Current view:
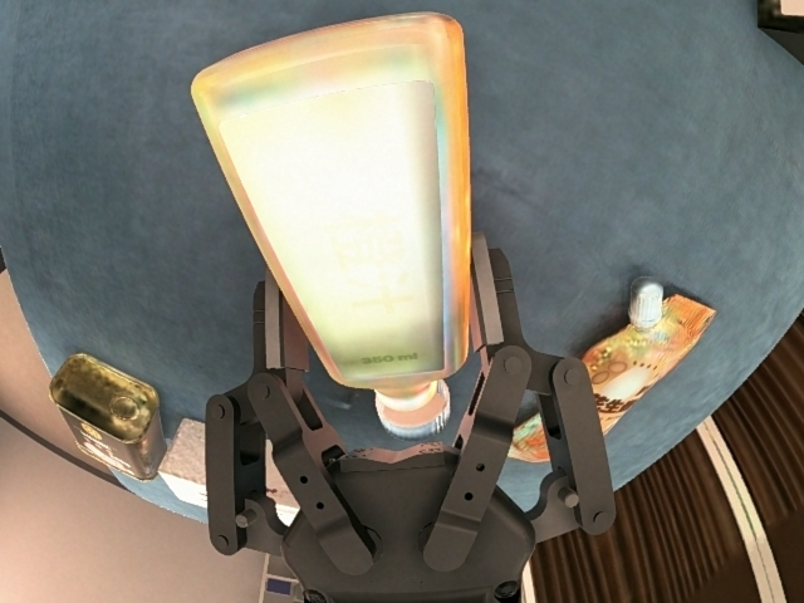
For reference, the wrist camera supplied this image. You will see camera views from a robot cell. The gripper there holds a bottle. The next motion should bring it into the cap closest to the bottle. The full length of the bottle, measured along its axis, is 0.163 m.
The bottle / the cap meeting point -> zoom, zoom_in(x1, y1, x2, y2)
zoom_in(210, 70, 600, 460)
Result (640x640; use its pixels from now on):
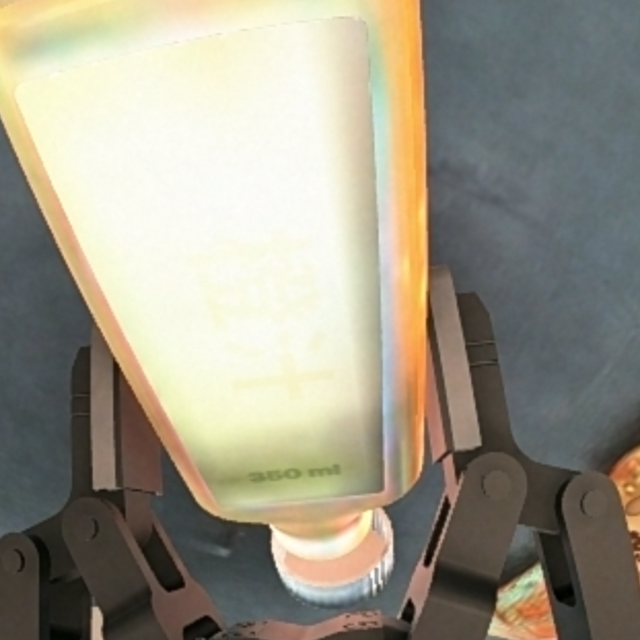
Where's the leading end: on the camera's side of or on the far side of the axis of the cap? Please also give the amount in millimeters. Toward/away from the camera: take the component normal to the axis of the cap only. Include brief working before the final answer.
Leading end at [321, 514], cap at [330, 535]
Gap along the axis ≈ 7.4 mm
Pushed straight in, it lands at [324, 528]
Its miss has a component of 8.8 px away from the camera
Scale that way ≈ 2.33 px/mm
Offset = 8.8 / 2.33 = 3.8 mm
So: 3.8 mm to the far side
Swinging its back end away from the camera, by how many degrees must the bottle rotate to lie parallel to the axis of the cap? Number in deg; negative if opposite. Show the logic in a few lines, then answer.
If it were straight, the bottle would be seen about 40° from end-on
It's seen about 28° from end-on
Its back end leans 40 - 28 = 12° towards the camera, so its leading end points away from the camera
So: 12
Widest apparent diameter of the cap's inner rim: 112 px
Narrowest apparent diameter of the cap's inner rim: 87 px
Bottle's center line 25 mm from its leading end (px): [311, 474]
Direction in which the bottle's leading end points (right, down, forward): [0.13, 0.65, 0.75]
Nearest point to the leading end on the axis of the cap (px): [328, 522]
